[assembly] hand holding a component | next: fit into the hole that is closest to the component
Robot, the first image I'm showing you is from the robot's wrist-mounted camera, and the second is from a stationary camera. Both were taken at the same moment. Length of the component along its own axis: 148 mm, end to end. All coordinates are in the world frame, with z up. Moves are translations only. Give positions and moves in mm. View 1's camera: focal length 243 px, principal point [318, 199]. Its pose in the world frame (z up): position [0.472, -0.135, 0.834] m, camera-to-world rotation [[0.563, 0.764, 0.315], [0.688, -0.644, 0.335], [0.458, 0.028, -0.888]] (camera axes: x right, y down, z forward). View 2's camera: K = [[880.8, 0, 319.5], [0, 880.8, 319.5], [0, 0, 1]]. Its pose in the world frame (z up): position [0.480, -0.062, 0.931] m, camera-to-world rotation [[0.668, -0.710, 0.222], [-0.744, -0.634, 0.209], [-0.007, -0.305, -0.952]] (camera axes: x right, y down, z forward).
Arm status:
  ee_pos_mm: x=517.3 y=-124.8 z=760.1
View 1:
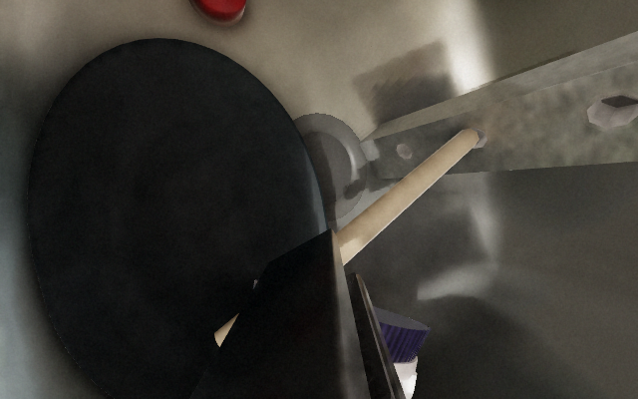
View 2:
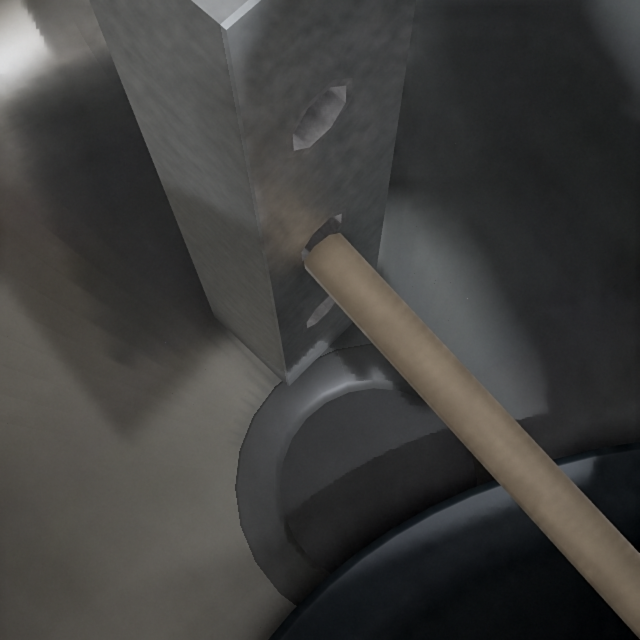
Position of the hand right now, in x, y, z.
x=517.3 y=-124.8 z=760.1
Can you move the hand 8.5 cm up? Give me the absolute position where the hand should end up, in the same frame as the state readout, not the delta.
x=517.3 y=-124.8 z=845.1
